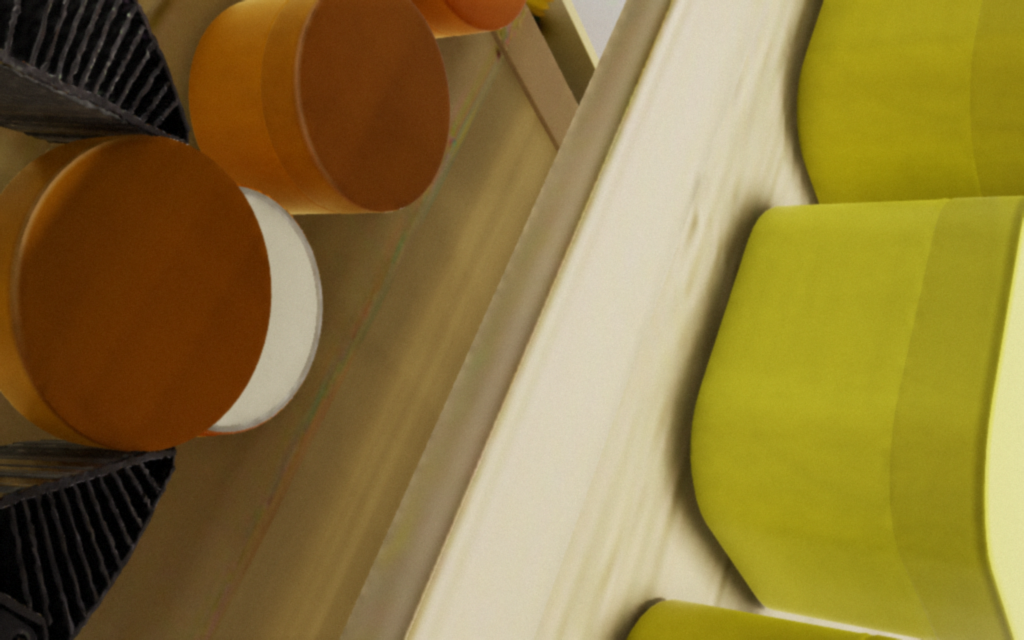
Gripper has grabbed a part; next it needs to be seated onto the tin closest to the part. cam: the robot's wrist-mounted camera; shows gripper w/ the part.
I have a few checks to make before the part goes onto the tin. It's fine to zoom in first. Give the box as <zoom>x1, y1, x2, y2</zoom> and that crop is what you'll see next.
<zoom>0, 0, 570, 570</zoom>
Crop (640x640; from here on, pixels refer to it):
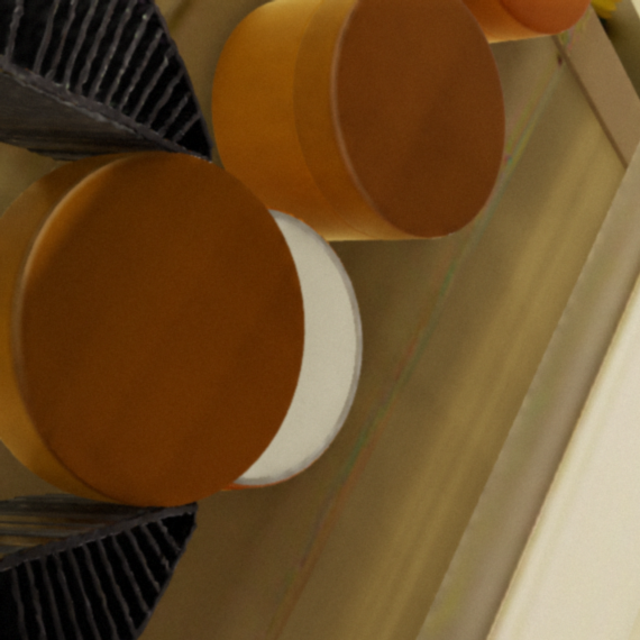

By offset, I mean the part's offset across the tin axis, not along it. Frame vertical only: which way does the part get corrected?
Toward the bottom

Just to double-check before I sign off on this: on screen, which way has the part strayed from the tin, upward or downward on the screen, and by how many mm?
Upward, 2 mm

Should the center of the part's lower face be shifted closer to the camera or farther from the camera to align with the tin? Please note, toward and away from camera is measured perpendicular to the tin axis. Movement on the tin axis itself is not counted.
farther

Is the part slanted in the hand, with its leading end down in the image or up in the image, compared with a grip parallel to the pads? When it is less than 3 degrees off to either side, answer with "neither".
neither

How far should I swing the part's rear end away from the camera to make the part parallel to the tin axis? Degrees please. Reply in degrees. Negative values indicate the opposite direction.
-1
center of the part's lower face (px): [130, 328]
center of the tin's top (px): [266, 347]
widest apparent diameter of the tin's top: 283 px
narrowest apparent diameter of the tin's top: 215 px
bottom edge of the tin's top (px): [262, 489]
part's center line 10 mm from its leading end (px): [174, 330]
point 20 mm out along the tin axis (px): [348, 349]
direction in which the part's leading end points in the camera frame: [-0.85, -0.03, 0.53]
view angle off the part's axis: 38 degrees
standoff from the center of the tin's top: 7 mm
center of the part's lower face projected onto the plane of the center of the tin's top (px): [100, 328]
